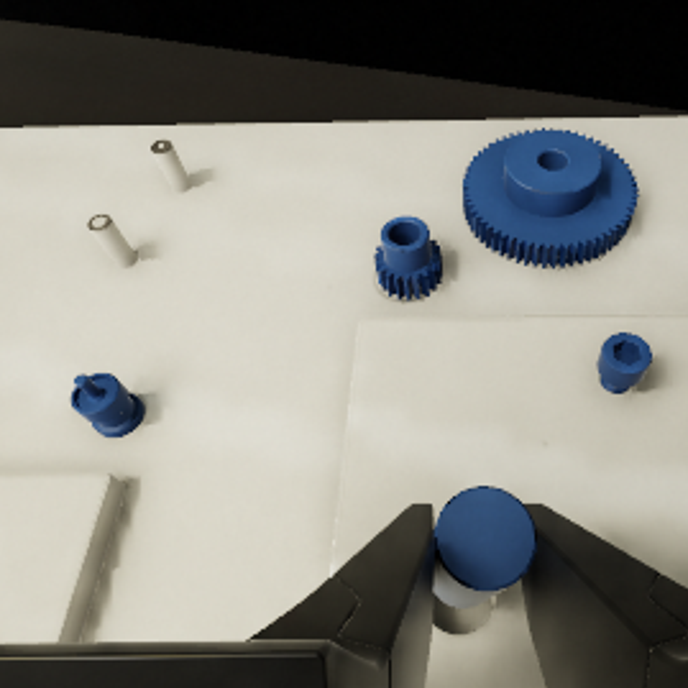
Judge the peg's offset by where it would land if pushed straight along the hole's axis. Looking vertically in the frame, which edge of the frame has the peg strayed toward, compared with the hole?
The top edge

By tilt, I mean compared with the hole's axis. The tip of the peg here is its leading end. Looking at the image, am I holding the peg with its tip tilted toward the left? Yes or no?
Yes

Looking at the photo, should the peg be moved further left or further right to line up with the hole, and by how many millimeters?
Further left, 1.1 mm

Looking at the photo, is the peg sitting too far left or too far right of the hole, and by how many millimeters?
Too far right, 1.1 mm

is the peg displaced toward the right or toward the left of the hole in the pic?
toward the right

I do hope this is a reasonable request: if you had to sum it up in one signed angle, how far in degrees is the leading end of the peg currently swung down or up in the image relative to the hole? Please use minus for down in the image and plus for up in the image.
+7°

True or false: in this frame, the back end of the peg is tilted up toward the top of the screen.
False

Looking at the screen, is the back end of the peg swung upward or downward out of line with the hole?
downward
